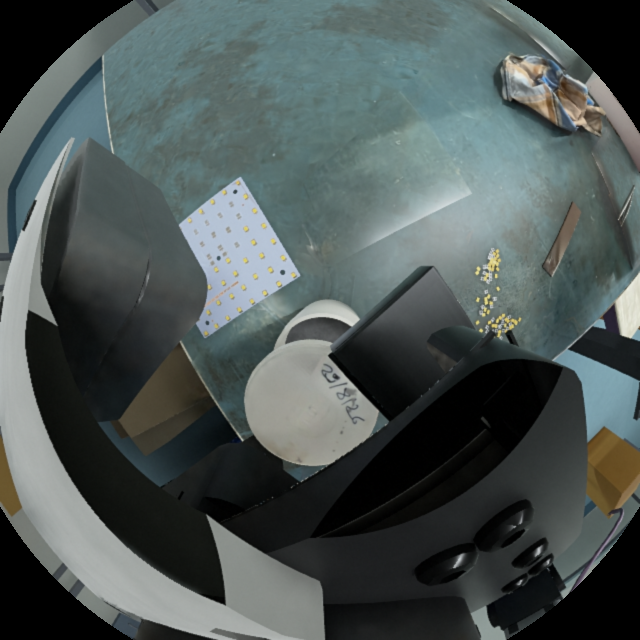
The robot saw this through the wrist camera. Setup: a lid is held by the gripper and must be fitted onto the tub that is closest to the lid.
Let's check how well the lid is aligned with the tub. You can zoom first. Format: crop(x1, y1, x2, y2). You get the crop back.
crop(200, 230, 450, 480)
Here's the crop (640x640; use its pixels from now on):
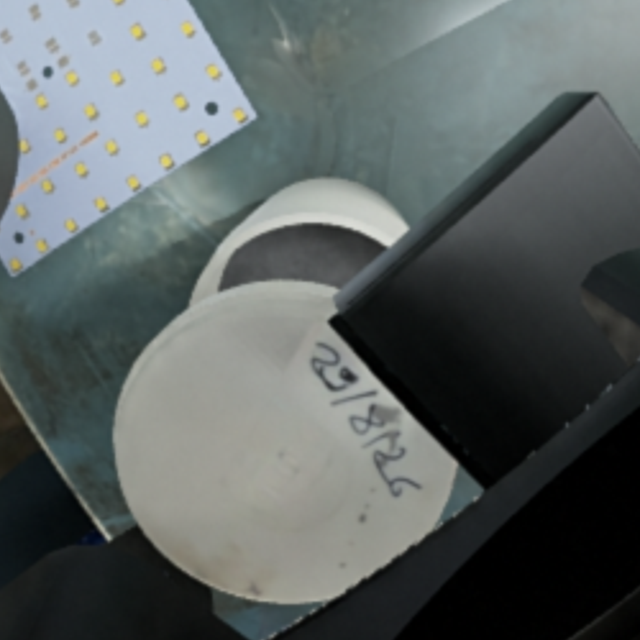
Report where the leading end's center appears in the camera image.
[286, 436]
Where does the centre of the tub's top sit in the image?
[313, 343]
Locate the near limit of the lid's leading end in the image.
[317, 281]
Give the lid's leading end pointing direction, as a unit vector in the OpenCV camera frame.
[0.03, -0.12, 0.99]
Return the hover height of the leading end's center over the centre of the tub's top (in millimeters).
11.6 mm
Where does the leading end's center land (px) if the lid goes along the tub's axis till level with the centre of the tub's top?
[292, 410]
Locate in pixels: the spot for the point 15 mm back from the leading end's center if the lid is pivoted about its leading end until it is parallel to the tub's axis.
[278, 475]
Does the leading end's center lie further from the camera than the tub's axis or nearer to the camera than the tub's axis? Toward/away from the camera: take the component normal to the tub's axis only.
further
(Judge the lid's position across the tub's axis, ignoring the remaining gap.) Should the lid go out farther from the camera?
No
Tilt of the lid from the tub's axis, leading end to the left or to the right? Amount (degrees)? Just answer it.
left, 2 degrees
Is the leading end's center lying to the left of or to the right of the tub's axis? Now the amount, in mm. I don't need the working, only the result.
left, 1.6 mm
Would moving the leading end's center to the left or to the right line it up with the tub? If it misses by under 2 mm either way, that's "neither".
neither
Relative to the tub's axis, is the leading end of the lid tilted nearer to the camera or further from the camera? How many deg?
further, 3 degrees
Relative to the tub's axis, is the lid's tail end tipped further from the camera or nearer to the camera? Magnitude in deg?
nearer, 3 degrees
